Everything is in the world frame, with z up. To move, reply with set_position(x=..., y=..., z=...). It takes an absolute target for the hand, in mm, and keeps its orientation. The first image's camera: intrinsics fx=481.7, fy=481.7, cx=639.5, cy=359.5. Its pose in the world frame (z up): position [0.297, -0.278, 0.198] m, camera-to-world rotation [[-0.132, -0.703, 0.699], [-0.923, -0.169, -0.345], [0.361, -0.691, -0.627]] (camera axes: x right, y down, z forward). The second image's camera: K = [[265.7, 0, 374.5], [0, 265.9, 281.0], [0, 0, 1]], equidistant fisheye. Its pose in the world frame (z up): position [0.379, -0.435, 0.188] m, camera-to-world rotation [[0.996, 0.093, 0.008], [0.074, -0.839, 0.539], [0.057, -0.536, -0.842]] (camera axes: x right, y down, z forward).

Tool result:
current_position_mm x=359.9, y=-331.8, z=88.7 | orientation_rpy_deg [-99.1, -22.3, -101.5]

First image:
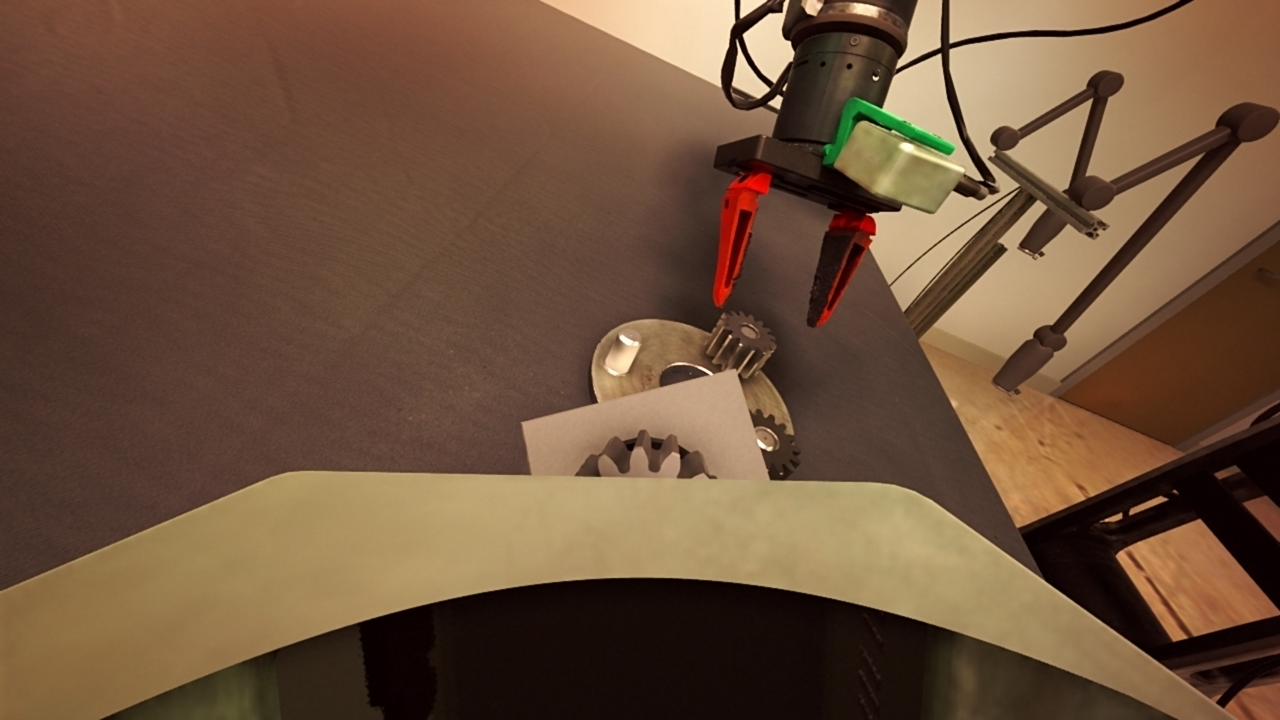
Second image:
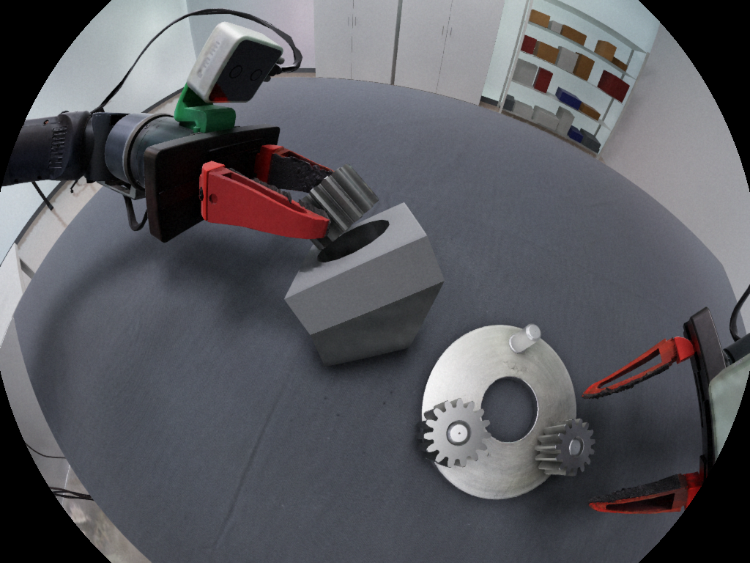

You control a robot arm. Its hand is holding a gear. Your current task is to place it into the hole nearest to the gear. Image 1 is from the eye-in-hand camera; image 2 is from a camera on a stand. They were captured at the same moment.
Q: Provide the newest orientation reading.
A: [-99.1, -22.3, -101.5]

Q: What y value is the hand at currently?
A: -331.8 mm

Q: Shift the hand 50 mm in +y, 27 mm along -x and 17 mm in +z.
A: set_position(x=332.9, y=-281.8, z=105.7)
